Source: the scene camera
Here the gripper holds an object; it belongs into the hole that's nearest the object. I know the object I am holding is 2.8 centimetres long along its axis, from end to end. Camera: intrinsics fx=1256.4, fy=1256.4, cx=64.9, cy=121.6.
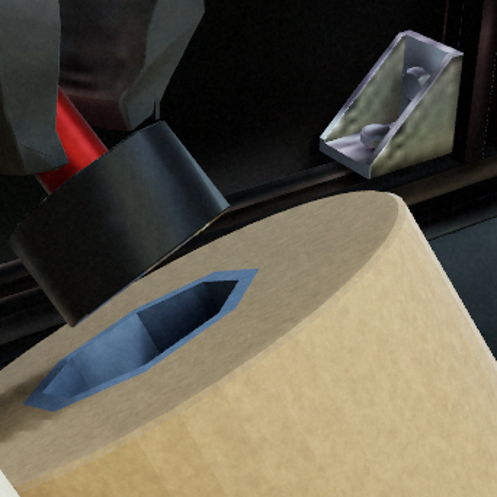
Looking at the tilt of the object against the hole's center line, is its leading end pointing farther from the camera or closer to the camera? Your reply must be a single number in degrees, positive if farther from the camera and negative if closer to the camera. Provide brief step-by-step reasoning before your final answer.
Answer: Leading end at (151, 268)
10 mm back along its center line: (104, 206)
If it were straight, that would be at (112, 201)
The difference has a component of 1.6 px farther from the camera
At about 0.86 px/mm, that's 1.6 / 0.86 = 1.9 mm
Its back end leans asin(1.9 / 10) = 11° that way, so its leading end points closer to the camera
Final answer: -11
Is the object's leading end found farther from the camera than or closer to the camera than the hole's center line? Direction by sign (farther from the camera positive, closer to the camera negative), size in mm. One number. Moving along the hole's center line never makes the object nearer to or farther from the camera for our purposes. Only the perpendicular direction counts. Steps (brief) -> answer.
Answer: Leading end at (151, 268), hole at (140, 336)
Gap along the axis ≈ 8.0 mm
Pushed straight in, it lands at (182, 321)
Its miss has a component of 8.5 px closer to the camera
Scale that way ≈ 1.66 px/mm
Offset = 8.5 / 1.66 = 5.1 mm
Final answer: -5.1
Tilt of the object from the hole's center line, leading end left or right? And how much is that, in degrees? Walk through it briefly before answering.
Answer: Leading end at (151, 268)
10 mm back along its center line: (104, 206)
If it were straight, that would be at (112, 201)
The difference has a component of 9.1 px left
At about 7.74 px/mm, that's 9.1 / 7.74 = 1.2 mm
Its back end leans asin(1.2 / 10) = 7° that way, so its leading end points right
Final answer: right, 7 degrees
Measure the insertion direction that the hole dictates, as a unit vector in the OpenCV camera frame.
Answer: [0.50, 0.86, 0.04]
